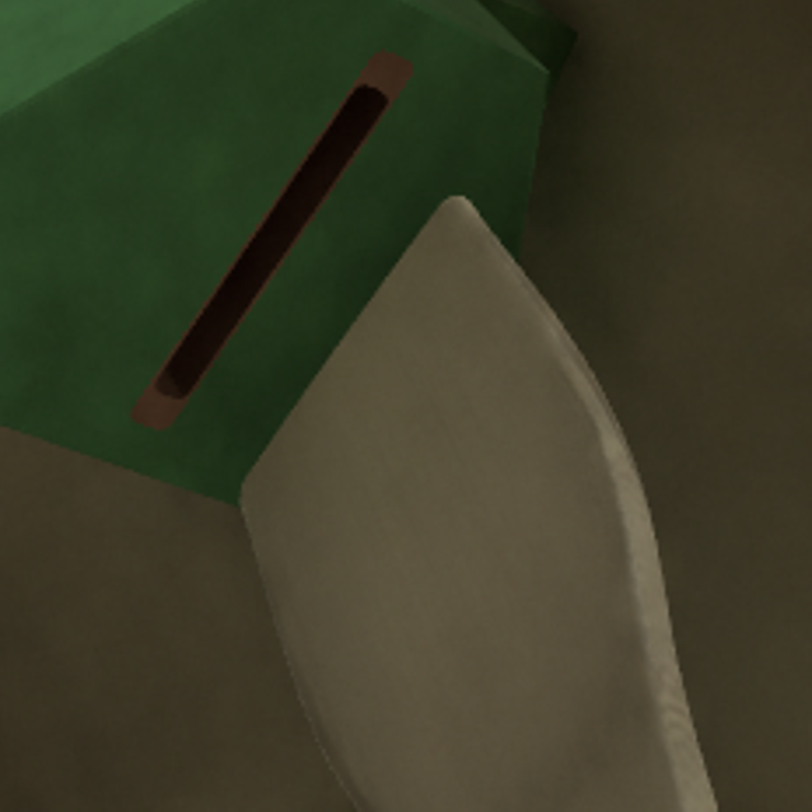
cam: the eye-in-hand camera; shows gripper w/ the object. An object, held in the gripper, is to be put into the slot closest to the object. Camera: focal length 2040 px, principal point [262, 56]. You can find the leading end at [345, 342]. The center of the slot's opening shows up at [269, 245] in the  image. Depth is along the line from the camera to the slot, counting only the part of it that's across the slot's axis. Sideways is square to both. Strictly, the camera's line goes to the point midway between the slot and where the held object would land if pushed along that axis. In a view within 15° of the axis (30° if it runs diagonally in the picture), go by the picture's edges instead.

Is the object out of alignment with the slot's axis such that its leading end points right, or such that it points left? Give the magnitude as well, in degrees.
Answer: Right, 4°
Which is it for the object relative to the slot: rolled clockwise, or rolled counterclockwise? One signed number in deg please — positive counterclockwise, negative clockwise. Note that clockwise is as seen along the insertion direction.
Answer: 0
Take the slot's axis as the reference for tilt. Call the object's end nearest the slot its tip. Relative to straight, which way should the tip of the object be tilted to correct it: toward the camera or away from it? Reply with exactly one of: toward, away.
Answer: toward
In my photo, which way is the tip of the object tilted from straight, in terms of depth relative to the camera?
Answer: Away from the camera
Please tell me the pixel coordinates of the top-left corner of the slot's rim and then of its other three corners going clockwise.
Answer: [360, 80], [392, 97], [182, 402], [149, 389]
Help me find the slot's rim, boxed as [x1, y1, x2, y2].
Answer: [149, 80, 392, 402]
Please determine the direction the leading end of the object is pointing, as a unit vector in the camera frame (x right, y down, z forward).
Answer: [-0.22, -0.38, 0.90]
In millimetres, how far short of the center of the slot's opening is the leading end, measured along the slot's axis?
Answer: 30.4 mm
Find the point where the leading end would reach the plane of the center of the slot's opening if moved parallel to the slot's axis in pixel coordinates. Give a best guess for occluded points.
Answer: [278, 239]
